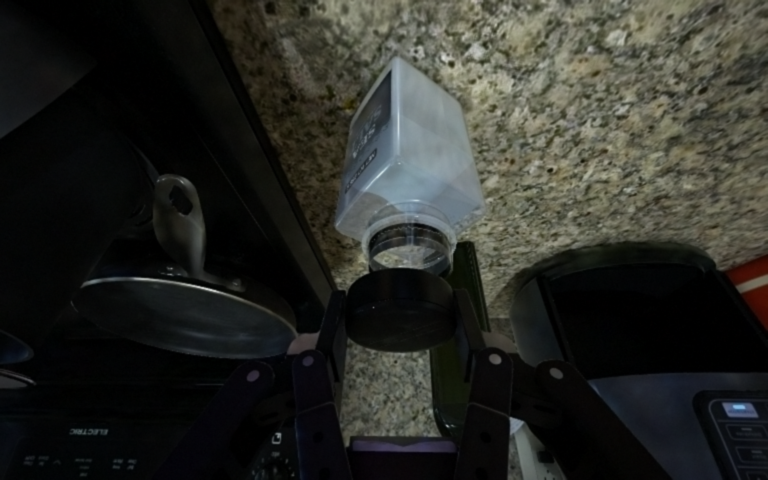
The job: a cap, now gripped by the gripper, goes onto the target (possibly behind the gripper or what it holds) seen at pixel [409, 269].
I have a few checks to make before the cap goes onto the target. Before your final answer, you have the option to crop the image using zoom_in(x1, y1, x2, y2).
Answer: zoom_in(300, 170, 500, 370)
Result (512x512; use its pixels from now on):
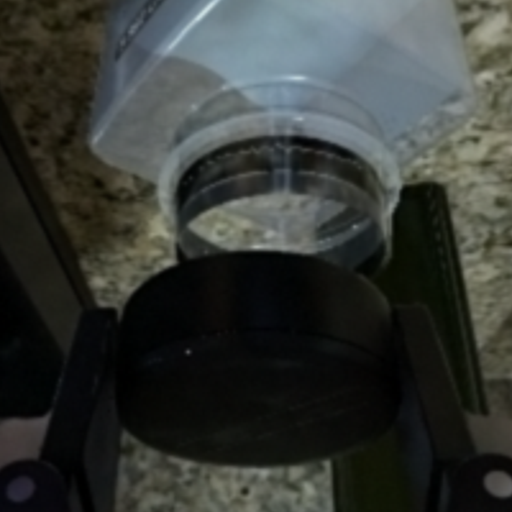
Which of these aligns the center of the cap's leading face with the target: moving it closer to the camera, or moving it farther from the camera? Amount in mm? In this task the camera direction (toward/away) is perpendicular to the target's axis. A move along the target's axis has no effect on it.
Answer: 1.1 mm farther
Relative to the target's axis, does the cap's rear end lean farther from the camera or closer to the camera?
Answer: closer
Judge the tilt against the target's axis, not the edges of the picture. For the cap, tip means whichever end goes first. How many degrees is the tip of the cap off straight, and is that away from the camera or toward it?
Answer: 3.7°, away from the camera
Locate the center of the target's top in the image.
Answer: (279, 255)
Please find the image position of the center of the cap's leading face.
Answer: (255, 326)
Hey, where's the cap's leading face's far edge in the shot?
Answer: (258, 386)
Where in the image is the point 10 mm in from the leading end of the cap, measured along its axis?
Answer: (256, 371)
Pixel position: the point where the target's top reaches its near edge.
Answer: (280, 188)
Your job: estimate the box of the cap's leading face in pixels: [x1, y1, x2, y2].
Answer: [121, 248, 390, 386]
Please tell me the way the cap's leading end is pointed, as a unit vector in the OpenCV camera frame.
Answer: [0.02, -0.76, 0.65]
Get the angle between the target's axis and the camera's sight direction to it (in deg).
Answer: 58.6
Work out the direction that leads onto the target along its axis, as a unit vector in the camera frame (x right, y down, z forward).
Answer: [0.02, -0.80, 0.60]
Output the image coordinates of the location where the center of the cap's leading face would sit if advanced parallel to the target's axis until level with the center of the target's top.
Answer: (254, 253)
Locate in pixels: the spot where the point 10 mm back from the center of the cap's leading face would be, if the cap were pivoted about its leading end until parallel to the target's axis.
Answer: (255, 372)
